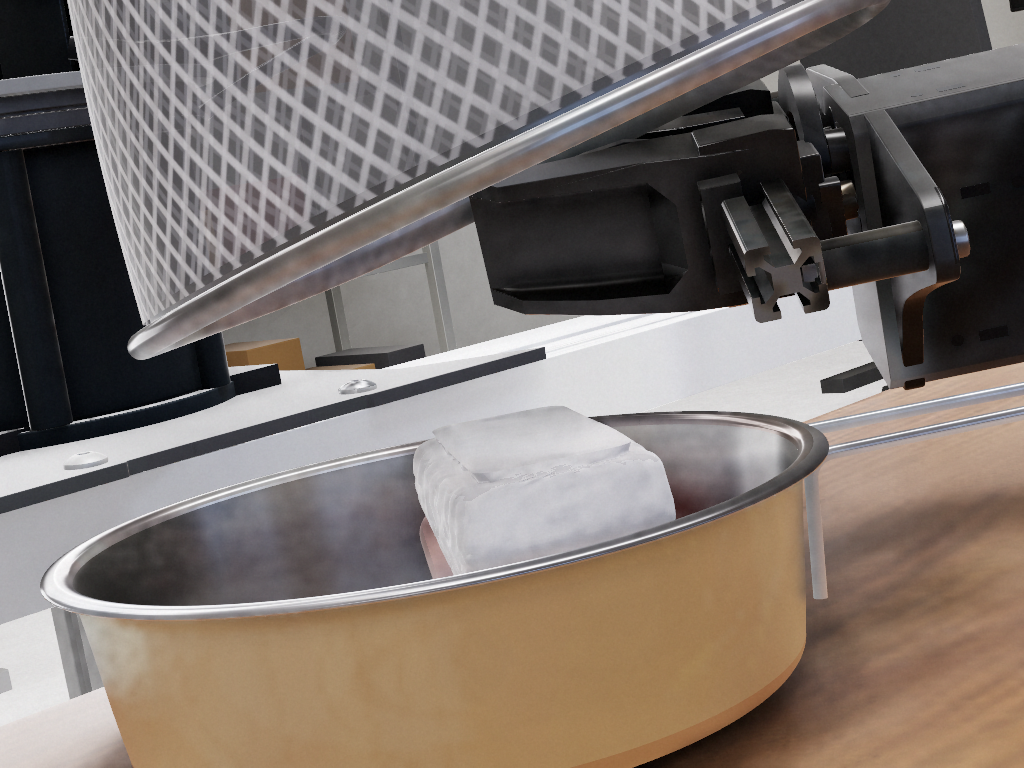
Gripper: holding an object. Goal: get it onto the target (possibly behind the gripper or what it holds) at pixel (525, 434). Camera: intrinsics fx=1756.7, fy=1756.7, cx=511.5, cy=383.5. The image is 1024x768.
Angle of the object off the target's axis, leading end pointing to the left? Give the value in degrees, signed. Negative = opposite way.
-16

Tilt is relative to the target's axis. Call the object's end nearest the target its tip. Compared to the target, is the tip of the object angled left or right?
Right.

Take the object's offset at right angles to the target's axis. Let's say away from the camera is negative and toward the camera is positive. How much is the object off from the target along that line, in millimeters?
-4.5 mm

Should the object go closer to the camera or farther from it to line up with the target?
Closer

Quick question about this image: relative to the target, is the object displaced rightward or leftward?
It's displaced rightward.

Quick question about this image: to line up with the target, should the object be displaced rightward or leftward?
It should be displaced leftward.

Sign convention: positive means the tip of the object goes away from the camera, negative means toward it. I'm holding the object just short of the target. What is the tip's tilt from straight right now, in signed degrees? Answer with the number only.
-3
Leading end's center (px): x=512, y=195
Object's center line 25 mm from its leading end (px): x=433, y=27
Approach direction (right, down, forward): [0.17, 0.98, 0.12]
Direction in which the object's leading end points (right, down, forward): [0.43, 0.90, 0.07]
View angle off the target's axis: 81°
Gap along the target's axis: 32.2 mm
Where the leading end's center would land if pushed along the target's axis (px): x=551, y=424
